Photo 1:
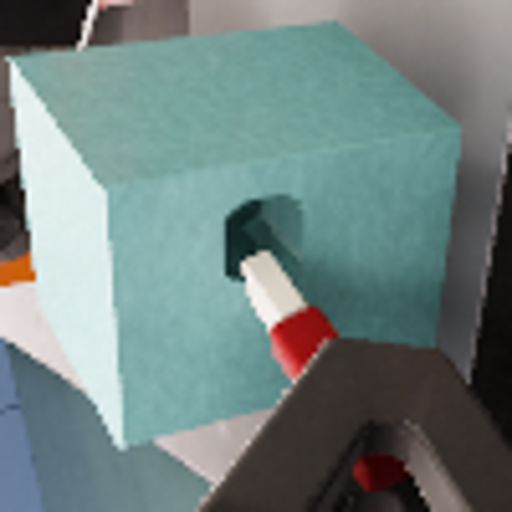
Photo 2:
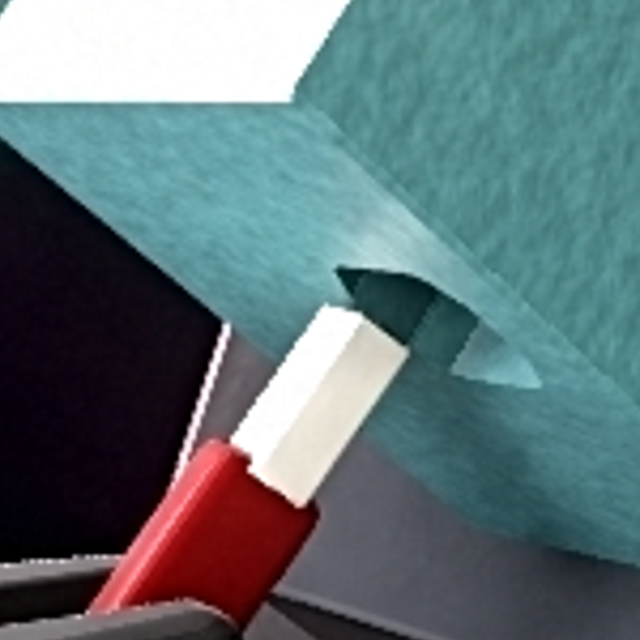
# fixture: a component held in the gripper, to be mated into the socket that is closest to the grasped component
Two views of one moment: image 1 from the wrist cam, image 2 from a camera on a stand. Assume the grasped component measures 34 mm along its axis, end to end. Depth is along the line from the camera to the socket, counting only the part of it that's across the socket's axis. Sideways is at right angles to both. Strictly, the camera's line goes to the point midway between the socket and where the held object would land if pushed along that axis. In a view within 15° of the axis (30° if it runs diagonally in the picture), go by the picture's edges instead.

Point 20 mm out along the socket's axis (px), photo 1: (337, 327)
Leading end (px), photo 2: (368, 327)

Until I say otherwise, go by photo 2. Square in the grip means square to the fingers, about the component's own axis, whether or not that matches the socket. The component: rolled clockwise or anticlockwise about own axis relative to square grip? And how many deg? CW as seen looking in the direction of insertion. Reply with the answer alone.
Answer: 14° anticlockwise

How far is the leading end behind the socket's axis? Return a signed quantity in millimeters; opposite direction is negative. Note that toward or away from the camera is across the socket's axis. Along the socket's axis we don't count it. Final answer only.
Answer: 3

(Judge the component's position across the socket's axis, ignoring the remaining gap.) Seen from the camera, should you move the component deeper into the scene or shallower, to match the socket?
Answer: Shallower
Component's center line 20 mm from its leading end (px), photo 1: (334, 386)
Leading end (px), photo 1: (258, 275)
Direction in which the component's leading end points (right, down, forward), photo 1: [-0.53, -0.69, 0.49]
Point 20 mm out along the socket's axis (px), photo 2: (247, 637)
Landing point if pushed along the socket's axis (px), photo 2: (379, 309)
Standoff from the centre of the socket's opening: 1 mm
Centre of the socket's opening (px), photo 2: (437, 327)
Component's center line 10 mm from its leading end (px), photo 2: (266, 475)

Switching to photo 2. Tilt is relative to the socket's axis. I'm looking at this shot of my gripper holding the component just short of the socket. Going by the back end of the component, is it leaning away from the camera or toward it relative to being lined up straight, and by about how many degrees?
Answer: Away from the camera, 10°

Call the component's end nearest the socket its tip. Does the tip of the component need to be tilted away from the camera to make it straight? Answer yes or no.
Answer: yes
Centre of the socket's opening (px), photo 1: (264, 239)
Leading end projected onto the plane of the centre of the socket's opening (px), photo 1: (254, 270)

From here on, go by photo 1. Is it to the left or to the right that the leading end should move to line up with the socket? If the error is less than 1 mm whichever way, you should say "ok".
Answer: Right

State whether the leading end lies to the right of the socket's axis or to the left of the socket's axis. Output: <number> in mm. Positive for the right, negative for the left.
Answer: -3
